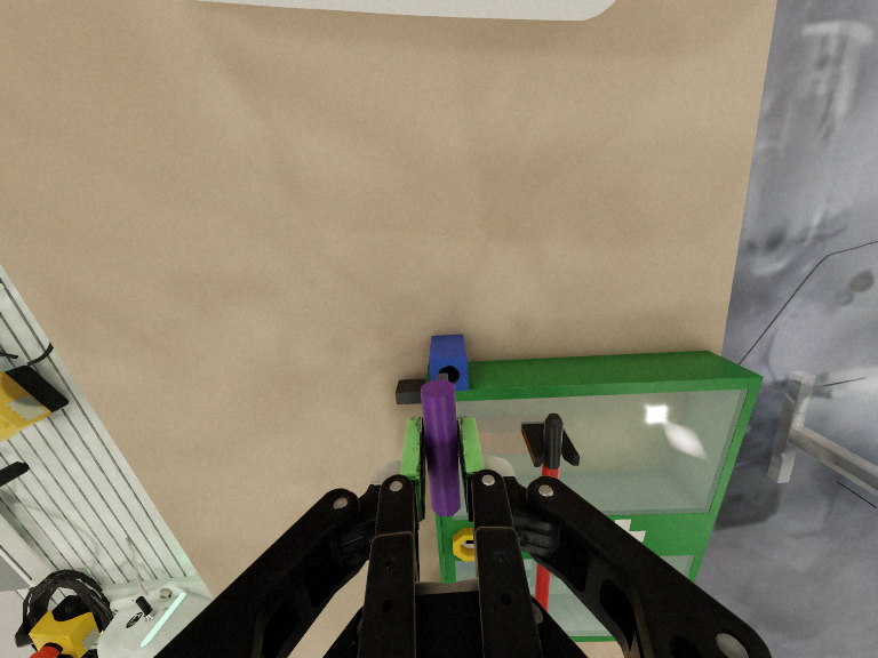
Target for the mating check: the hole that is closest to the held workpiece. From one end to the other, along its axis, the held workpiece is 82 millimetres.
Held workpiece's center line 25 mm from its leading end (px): (442, 395)
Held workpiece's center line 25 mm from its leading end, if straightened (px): (442, 395)
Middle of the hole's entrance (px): (448, 375)
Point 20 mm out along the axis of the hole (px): (449, 389)
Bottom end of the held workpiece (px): (442, 377)
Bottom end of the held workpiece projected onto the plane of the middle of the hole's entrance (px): (442, 372)
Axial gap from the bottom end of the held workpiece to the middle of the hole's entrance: 7.4 mm
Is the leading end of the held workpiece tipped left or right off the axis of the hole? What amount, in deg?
0 degrees
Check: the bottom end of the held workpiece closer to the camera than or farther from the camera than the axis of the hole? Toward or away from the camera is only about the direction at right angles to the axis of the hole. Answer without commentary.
Closer
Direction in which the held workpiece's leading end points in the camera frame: [0.01, -0.32, 0.95]
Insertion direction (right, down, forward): [0.02, -0.33, 0.94]
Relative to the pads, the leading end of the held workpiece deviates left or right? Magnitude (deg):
2 degrees right
